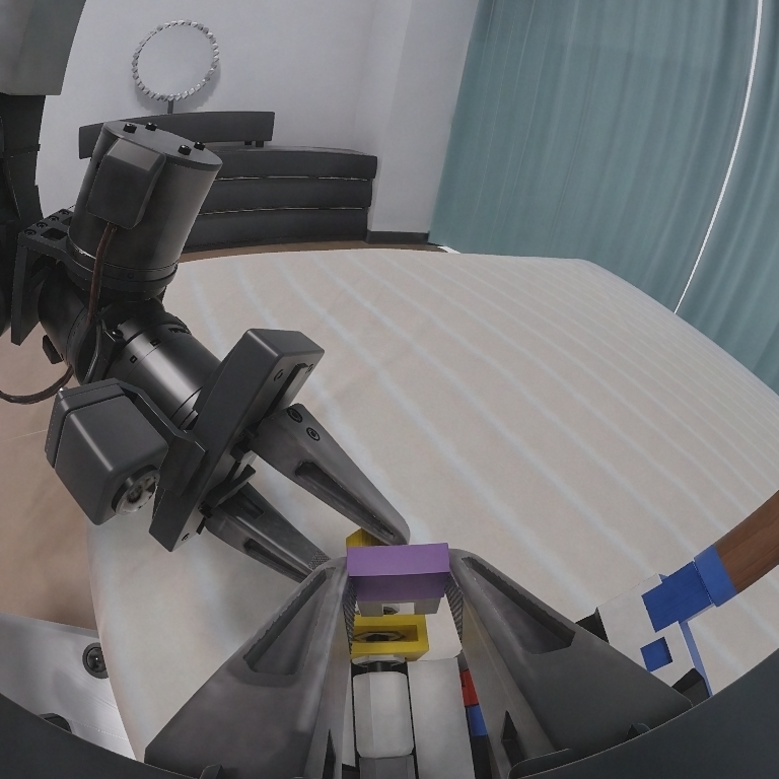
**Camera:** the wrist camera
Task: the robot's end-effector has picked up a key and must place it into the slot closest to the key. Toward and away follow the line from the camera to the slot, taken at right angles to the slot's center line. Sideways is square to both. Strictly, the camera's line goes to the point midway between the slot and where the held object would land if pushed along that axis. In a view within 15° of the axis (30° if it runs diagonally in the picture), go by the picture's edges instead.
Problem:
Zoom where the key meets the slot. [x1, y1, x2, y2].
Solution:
[340, 510, 510, 680]
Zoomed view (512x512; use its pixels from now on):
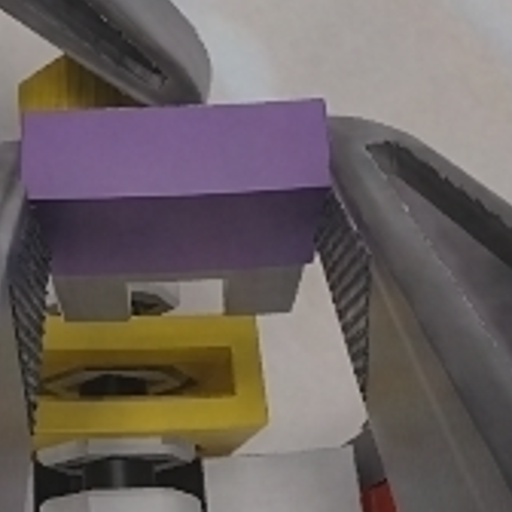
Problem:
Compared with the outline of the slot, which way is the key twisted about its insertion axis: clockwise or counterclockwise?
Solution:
It's twisted clockwise.
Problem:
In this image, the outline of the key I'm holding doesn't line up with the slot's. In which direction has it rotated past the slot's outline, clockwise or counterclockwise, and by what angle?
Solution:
Clockwise, 2°.
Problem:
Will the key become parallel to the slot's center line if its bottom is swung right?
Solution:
no
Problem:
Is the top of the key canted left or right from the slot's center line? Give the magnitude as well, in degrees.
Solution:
9° left
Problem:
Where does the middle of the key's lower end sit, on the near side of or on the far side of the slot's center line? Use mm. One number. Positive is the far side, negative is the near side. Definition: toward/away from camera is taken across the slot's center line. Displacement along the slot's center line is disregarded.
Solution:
4
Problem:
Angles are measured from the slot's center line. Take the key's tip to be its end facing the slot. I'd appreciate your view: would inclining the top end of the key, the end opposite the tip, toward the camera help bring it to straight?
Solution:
No
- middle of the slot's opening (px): (131, 374)
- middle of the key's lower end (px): (177, 311)
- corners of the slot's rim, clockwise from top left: (25, 349), (231, 347), (237, 395), (27, 399)
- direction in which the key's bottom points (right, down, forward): [0.02, 0.78, 0.63]
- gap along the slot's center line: 16 mm
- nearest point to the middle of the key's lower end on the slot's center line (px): (155, 338)
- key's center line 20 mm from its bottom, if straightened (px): (218, 246)
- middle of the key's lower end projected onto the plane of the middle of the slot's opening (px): (151, 351)
